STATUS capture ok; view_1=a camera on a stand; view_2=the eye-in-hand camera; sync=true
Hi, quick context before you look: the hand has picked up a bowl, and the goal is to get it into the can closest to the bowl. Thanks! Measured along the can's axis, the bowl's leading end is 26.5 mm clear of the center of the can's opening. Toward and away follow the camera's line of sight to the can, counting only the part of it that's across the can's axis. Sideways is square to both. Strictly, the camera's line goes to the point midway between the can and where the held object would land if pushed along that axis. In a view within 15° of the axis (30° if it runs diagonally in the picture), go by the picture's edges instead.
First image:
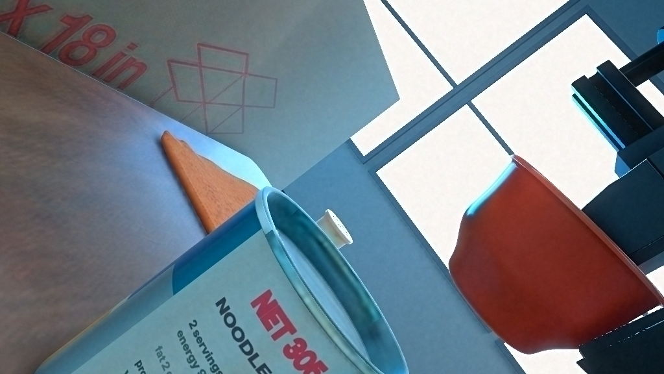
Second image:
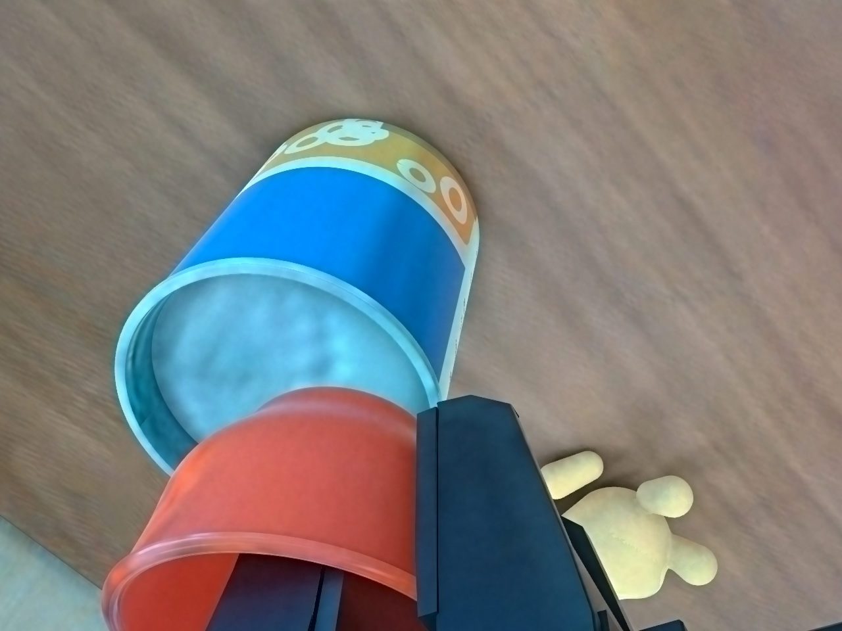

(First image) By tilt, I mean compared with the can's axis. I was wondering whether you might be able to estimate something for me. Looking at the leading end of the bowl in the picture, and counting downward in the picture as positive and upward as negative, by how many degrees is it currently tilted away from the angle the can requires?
+5°

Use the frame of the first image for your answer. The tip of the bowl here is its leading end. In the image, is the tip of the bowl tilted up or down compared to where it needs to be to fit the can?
down

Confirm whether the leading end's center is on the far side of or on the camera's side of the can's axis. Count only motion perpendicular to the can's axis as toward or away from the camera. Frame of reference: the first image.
Camera's side

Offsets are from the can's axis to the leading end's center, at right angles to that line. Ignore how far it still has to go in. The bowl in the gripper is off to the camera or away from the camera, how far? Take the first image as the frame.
To the camera, 2 mm.

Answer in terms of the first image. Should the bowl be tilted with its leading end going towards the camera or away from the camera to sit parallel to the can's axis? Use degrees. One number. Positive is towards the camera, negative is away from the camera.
8

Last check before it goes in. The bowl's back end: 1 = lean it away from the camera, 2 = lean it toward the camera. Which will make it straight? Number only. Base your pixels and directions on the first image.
1
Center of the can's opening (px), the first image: (338, 280)
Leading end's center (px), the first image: (484, 309)
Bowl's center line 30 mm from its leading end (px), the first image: (579, 229)
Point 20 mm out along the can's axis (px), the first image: (398, 236)
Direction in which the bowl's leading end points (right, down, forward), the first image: [-0.70, 0.69, 0.21]
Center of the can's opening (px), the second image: (275, 412)
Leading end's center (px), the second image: (346, 446)
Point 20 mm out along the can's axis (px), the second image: (239, 486)
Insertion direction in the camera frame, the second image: [0.16, -0.53, 0.84]
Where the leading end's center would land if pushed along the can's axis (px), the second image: (382, 345)
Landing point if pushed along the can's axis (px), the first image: (398, 370)

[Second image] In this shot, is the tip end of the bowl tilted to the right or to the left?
It's tilted to the left.

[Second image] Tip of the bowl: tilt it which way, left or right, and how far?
5° to the right
